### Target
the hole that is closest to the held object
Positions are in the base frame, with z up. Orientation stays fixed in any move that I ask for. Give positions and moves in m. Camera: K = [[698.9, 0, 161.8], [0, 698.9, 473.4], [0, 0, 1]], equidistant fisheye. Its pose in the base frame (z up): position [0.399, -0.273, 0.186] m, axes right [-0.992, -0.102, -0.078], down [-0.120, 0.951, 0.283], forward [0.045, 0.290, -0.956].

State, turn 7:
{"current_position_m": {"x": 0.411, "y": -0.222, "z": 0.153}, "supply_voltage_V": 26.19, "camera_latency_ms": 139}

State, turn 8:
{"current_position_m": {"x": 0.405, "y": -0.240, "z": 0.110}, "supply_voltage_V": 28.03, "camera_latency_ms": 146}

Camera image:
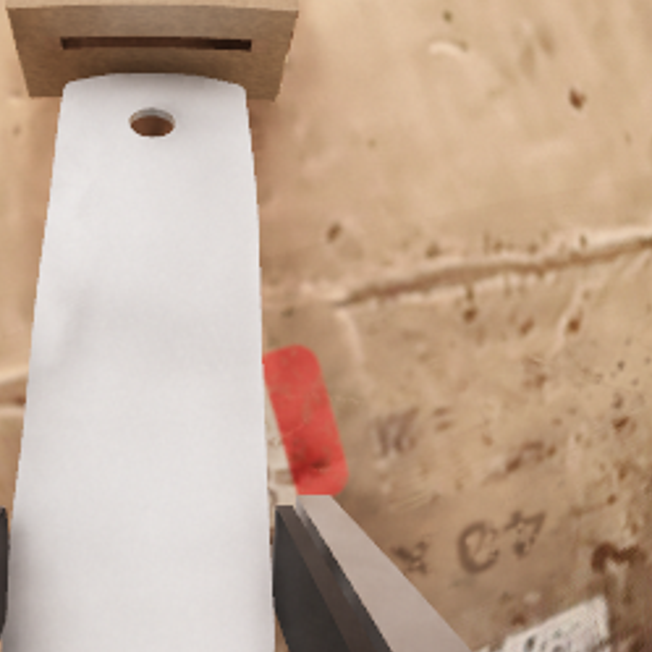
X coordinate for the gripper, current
0.405
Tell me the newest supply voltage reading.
28.03 V
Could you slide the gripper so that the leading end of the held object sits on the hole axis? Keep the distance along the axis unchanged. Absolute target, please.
{"x": 0.405, "y": -0.243, "z": 0.116}
